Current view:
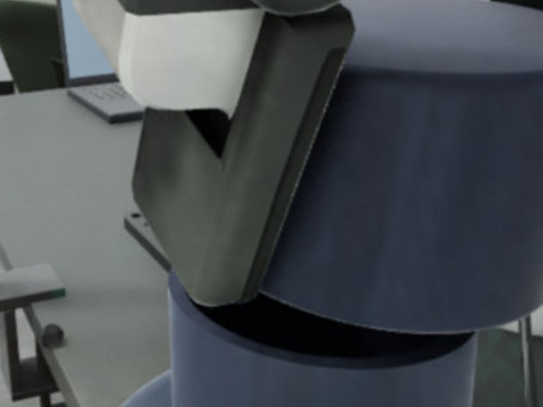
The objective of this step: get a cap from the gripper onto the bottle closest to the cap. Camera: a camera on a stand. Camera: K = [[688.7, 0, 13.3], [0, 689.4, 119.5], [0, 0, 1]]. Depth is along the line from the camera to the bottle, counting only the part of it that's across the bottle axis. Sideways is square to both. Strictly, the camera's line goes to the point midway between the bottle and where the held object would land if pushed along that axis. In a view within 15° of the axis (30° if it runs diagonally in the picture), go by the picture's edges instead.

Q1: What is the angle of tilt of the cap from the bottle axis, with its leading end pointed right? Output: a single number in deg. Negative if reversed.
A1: -6
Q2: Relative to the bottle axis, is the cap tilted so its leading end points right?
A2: No
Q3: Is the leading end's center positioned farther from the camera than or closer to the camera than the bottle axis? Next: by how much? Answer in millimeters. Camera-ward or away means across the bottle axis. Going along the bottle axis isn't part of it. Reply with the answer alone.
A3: Farther, 5 mm
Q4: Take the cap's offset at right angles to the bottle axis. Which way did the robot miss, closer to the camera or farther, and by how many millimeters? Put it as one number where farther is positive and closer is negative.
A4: +5 mm
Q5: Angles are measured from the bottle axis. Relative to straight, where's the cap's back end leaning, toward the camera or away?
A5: It's leaning toward the camera.
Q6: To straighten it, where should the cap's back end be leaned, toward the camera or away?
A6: It should be leaned away from the camera.
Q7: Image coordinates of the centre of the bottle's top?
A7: [311, 285]
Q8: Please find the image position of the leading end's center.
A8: [353, 232]
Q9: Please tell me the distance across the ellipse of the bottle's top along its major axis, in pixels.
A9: 313 px
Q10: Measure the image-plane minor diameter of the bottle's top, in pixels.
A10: 135 px
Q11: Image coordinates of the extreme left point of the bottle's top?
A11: [169, 268]
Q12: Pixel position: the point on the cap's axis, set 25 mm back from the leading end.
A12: [384, 47]
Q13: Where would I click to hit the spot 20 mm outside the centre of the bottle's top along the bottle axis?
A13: [314, 137]
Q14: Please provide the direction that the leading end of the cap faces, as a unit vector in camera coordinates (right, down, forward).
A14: [0.03, 0.93, 0.36]
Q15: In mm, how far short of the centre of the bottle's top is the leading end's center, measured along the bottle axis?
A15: 6 mm
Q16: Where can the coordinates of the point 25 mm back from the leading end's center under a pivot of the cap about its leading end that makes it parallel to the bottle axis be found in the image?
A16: [360, 43]
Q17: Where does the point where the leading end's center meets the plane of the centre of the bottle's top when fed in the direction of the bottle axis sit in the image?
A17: [351, 273]
